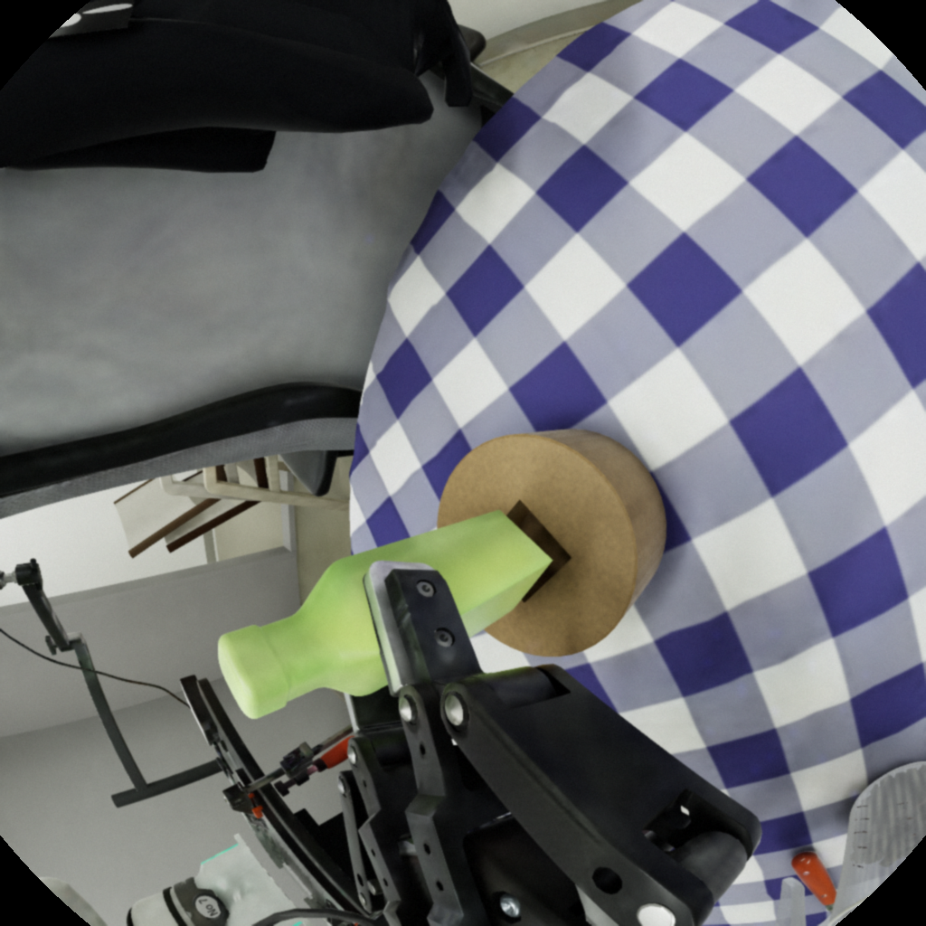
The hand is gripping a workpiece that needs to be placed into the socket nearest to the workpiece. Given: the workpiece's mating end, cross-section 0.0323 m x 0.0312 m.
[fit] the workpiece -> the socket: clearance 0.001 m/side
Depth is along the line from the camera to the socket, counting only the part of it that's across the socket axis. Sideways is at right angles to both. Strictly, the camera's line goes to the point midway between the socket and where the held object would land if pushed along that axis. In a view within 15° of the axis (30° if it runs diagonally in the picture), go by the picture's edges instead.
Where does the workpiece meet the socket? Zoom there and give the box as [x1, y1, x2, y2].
[280, 340, 660, 720]
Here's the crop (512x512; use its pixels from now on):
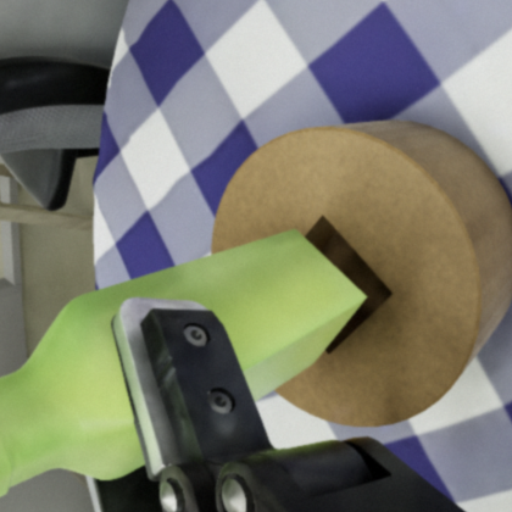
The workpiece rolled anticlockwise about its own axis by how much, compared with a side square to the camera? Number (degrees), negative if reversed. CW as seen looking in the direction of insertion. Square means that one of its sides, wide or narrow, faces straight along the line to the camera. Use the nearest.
+21
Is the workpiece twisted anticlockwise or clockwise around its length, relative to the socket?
anticlockwise
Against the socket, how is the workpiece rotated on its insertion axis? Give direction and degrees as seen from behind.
Anticlockwise 6°
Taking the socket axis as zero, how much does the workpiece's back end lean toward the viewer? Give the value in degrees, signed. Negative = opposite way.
0
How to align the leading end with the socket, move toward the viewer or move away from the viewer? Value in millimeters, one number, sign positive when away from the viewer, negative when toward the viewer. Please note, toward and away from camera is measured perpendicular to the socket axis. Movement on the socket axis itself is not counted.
-2.5
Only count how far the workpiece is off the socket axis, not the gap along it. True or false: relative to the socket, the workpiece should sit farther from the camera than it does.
False
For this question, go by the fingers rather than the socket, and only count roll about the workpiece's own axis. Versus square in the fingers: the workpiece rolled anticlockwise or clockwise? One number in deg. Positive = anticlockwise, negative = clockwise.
+3
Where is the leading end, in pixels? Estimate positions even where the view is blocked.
(309, 295)
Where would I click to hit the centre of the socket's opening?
(326, 287)
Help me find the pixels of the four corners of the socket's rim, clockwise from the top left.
(322, 214), (393, 293), (328, 354), (267, 280)
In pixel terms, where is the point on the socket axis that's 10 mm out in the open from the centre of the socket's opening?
(309, 296)
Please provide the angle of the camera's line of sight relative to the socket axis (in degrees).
37°
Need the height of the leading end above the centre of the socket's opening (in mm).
6.6 mm
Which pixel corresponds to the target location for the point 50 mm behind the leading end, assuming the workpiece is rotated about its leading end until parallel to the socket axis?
(196, 352)
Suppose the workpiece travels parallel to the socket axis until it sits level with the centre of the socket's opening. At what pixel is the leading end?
(320, 289)
